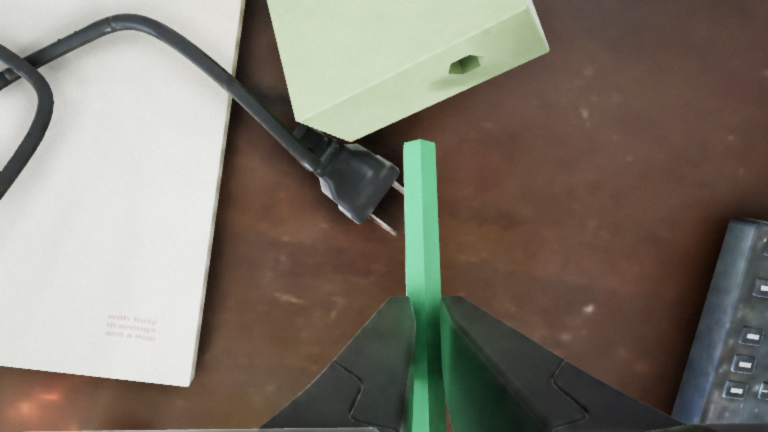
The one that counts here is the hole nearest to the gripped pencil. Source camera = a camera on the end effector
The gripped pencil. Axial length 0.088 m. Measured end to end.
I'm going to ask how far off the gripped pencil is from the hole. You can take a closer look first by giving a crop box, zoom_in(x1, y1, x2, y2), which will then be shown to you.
zoom_in(260, 0, 540, 280)
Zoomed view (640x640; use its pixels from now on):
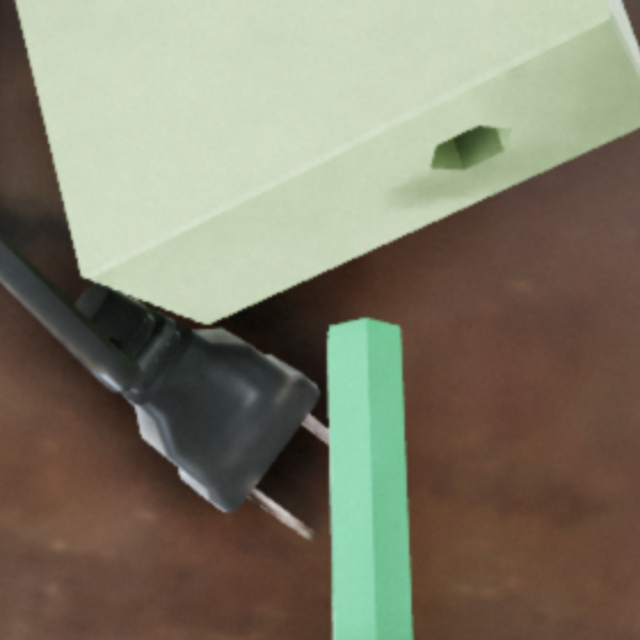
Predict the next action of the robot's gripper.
Tilt the gripped pencil's rear end 13° right and 8° away from the camera, pivoting on its leading end. Shift the gripped pencil 15 mm right and 2 mm towards the camera. Then slide it straight in.
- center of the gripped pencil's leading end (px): x=363, y=333
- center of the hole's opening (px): x=470, y=148
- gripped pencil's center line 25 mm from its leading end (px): x=370, y=582
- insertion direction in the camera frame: [-0.25, -0.94, 0.21]
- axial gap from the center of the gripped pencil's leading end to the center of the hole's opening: 14 mm
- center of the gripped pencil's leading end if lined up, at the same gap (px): x=511, y=276
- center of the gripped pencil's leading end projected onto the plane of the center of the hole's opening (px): x=327, y=209
